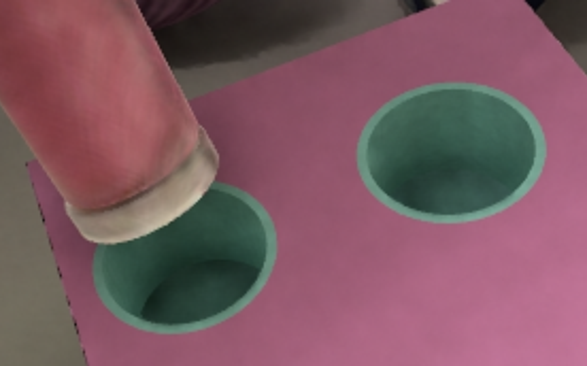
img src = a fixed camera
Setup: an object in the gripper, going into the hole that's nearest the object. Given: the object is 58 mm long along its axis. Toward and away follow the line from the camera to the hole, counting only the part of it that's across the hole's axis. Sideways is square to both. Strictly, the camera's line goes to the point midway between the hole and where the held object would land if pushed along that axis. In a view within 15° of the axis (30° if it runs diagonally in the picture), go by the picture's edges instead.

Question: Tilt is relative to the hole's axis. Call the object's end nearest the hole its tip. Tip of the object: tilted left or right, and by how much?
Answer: Right by 8°

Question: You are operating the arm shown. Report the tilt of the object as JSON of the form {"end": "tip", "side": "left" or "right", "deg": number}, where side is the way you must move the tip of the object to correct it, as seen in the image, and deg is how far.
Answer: {"end": "tip", "side": "left", "deg": 8}

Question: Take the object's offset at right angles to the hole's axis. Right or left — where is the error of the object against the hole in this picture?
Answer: Left

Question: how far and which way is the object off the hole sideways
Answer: 1 mm left

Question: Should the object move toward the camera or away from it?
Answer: toward

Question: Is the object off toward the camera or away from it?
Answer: away

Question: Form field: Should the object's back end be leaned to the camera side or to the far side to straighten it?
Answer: The back end should be leaned 21° to the camera side.

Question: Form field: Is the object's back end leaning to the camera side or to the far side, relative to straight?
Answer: The back end leans 21° to the far side.

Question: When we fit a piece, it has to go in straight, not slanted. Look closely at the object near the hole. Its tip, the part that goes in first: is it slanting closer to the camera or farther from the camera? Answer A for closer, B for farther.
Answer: A
